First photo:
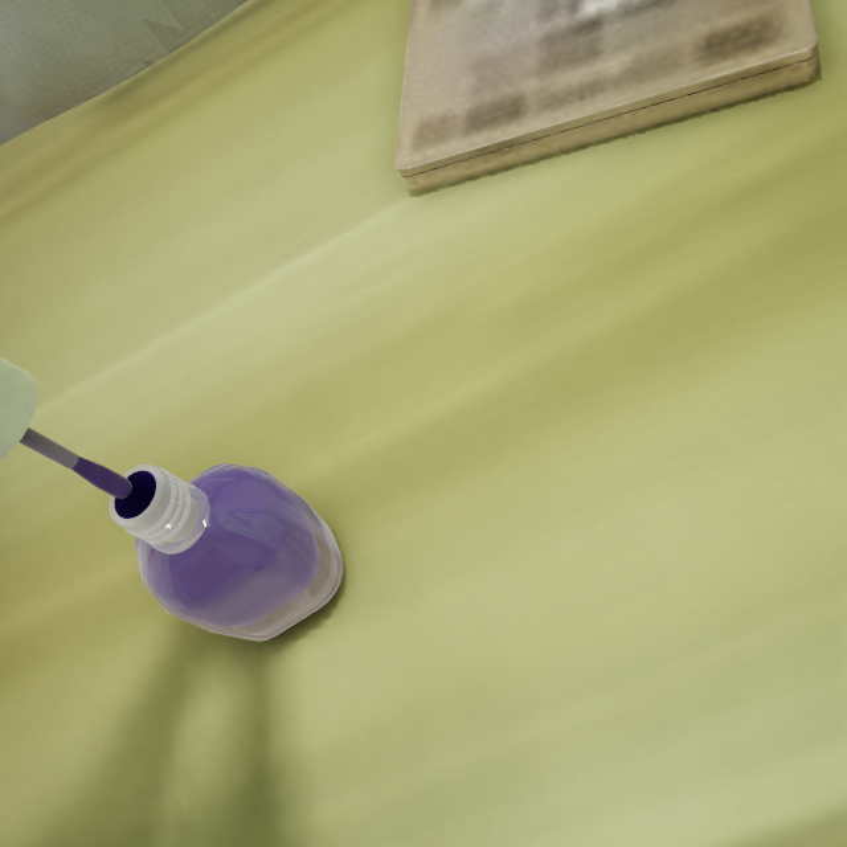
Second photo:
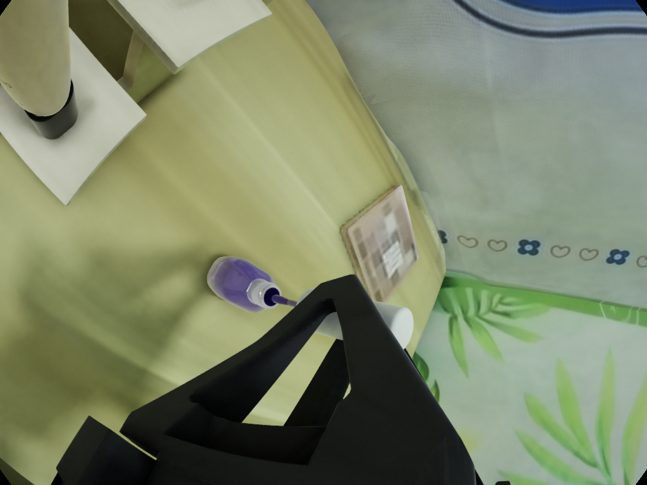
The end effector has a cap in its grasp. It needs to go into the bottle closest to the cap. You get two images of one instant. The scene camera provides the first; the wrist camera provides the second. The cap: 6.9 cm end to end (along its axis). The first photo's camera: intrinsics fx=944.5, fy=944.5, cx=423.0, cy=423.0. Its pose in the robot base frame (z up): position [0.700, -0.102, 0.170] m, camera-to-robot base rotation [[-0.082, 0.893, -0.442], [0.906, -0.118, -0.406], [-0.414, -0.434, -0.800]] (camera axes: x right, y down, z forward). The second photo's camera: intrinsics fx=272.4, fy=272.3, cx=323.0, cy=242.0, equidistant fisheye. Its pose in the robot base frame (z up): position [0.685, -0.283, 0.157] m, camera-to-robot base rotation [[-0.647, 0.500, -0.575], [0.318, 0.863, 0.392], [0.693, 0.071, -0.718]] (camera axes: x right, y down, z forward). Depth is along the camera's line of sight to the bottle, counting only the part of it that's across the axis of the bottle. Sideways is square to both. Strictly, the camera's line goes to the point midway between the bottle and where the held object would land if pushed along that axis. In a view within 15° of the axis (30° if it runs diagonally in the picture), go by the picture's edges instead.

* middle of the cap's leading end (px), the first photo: (126, 490)
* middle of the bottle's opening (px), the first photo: (134, 494)
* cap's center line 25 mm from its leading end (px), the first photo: (11, 428)
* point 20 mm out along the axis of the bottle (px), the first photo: (53, 447)
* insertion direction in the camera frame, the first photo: [0.41, 0.43, 0.80]
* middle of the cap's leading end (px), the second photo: (274, 298)
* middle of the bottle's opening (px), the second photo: (272, 297)
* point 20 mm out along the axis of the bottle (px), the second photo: (298, 307)
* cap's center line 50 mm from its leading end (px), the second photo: (355, 320)
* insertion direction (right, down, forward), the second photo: [-0.69, -0.07, 0.72]
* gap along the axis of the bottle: 2 mm
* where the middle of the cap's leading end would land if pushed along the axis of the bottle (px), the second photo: (271, 297)
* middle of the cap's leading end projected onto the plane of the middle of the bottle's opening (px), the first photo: (134, 495)

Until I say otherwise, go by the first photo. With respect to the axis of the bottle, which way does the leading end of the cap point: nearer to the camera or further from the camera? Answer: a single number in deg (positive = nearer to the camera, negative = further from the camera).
4.3

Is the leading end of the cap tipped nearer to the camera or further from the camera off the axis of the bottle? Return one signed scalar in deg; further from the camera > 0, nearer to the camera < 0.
-4.3
